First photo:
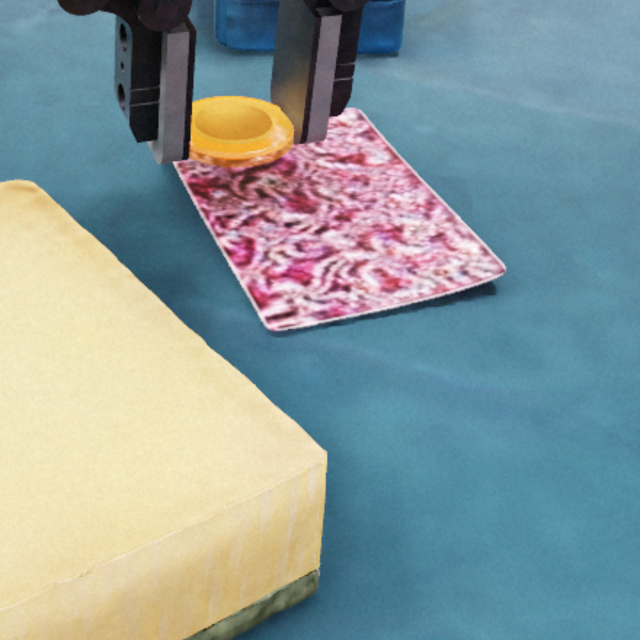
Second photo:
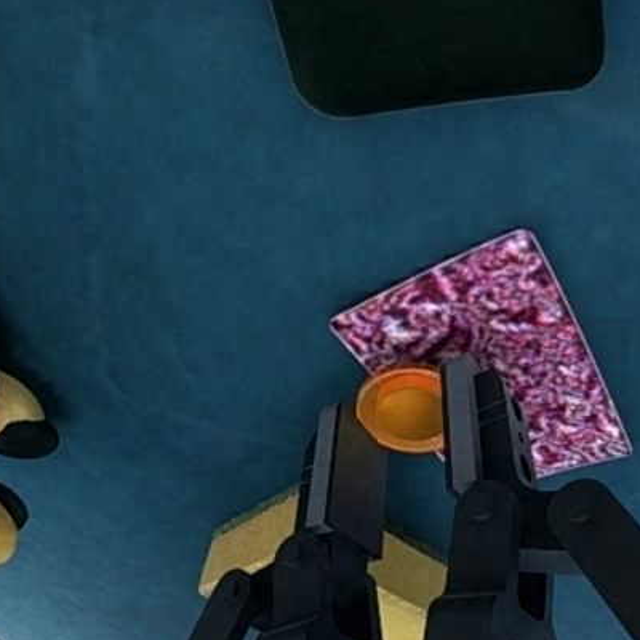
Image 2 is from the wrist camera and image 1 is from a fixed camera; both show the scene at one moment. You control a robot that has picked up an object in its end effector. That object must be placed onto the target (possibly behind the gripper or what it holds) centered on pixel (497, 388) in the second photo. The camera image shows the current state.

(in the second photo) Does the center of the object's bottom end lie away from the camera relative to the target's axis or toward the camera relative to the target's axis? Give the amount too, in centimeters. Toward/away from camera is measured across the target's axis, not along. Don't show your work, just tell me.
toward, 0.6 cm
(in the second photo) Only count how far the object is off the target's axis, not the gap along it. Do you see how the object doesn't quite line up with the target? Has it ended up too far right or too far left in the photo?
It's ended up too far left.
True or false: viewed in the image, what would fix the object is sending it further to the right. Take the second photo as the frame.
True
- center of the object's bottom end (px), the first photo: [232, 140]
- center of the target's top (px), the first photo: [319, 205]
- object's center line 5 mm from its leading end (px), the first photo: [233, 122]
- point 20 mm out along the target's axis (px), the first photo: [322, 132]
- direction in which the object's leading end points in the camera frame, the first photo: [-0.04, 0.91, 0.41]
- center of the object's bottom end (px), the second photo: [414, 402]
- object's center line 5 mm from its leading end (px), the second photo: [413, 416]
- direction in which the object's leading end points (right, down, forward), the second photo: [0.08, -0.58, 0.81]
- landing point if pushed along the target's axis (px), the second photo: [417, 371]
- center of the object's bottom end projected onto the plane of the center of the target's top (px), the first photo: [231, 184]
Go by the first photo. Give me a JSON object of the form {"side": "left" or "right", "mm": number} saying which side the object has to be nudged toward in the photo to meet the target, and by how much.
{"side": "right", "mm": 21}
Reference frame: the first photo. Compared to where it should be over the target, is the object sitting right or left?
left
